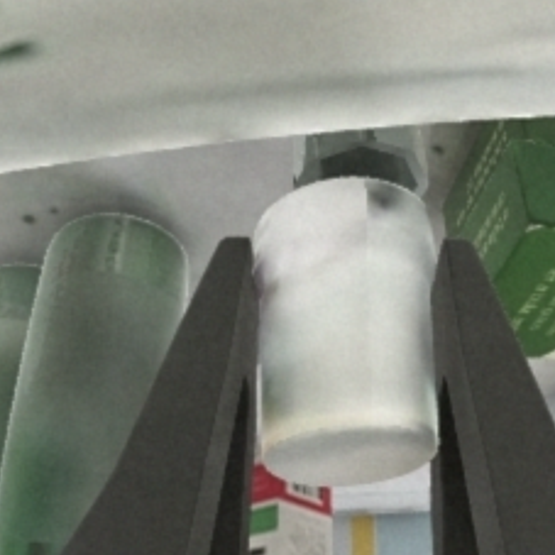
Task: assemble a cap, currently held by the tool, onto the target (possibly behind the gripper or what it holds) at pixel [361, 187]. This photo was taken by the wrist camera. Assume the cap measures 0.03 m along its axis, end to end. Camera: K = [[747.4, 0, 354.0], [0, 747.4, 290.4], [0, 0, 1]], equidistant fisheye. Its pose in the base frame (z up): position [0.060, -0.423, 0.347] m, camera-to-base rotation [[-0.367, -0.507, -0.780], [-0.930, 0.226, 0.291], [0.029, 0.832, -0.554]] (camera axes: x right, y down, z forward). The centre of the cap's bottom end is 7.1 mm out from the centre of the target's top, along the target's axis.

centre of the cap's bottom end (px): (341, 231)
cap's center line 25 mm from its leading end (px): (347, 419)
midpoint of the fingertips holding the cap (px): (345, 260)
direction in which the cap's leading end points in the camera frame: [-0.03, -0.83, 0.56]
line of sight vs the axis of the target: 48°
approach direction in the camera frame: [-0.03, -0.83, 0.55]
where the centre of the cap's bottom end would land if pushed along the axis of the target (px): (340, 188)
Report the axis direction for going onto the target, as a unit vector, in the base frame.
[0.00, 0.00, -1.00]
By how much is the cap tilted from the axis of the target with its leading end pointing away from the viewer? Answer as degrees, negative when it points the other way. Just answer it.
0
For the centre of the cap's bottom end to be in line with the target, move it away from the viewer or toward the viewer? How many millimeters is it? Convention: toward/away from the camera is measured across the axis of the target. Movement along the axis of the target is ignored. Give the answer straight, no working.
toward, 0.2 mm
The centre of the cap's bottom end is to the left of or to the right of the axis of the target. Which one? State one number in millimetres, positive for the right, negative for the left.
-2.7
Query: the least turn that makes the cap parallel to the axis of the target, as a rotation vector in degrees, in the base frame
[0, 0, 0]
